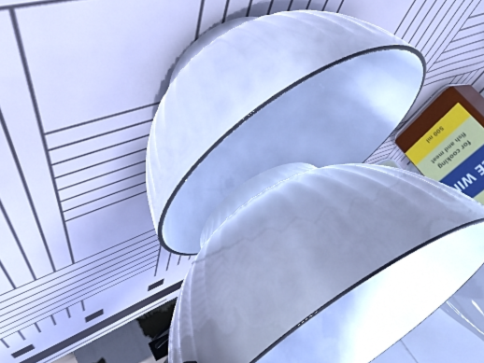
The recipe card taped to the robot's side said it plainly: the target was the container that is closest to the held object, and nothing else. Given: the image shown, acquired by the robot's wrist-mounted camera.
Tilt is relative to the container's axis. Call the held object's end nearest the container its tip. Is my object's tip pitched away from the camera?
Yes.
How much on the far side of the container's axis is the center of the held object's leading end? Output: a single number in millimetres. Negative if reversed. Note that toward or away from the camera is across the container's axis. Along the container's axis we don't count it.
+3.5
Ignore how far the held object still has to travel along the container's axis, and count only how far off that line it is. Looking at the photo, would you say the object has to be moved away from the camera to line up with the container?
No
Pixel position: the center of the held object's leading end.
(264, 215)
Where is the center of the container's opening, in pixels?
(299, 168)
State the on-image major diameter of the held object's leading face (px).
144
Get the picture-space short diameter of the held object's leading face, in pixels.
68
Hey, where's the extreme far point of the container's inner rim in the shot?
(314, 201)
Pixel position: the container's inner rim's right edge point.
(422, 82)
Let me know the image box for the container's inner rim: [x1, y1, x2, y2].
[162, 49, 422, 253]
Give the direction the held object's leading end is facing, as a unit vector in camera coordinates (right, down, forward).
[-0.49, -0.67, 0.56]
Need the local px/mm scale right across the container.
2.6
